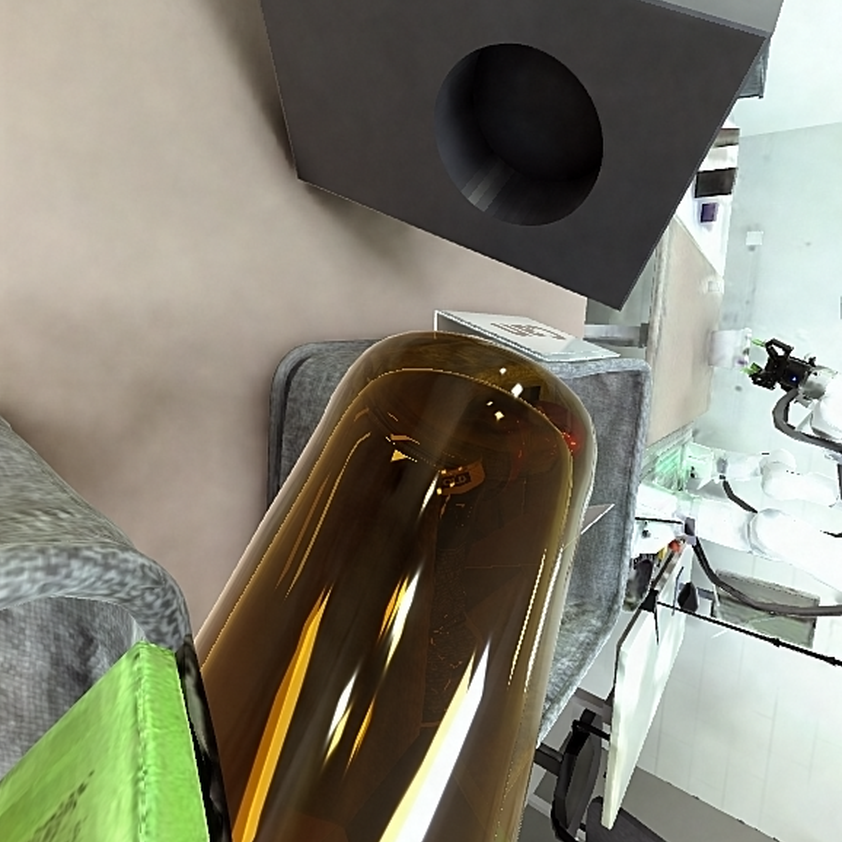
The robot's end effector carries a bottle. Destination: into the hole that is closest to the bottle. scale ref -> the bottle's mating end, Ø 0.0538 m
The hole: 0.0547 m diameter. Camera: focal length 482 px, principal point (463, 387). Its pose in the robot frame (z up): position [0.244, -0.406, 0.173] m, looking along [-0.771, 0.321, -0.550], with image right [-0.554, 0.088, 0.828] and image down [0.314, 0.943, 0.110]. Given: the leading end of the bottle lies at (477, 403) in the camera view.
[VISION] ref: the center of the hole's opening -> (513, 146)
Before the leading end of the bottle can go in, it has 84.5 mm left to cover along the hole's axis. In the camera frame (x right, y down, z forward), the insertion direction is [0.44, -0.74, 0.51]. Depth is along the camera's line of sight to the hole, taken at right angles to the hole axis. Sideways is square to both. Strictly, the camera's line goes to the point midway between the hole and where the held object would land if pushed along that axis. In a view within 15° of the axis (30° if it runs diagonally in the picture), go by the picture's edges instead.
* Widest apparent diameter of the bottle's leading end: 230 px
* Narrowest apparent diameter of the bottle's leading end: 116 px
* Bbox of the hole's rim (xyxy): [434, 43, 602, 225]
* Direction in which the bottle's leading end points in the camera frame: [0.33, -0.79, 0.52]
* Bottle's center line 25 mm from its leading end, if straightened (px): (420, 504)
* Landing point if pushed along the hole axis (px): (595, 192)
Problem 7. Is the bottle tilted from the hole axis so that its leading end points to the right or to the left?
Left
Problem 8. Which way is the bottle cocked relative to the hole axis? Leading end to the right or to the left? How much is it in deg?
7° left
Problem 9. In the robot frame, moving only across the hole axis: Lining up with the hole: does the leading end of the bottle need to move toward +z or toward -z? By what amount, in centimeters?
2.2 cm -z
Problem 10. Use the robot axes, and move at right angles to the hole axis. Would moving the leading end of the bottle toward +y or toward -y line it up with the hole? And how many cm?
1.5 cm -y
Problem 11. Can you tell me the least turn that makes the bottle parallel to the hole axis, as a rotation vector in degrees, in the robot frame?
[-3, 5, -4]
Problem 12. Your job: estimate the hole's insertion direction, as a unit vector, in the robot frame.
[-0.87, -0.49, 0.00]
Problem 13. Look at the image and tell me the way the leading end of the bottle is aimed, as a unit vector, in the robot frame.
[-0.83, -0.55, -0.10]
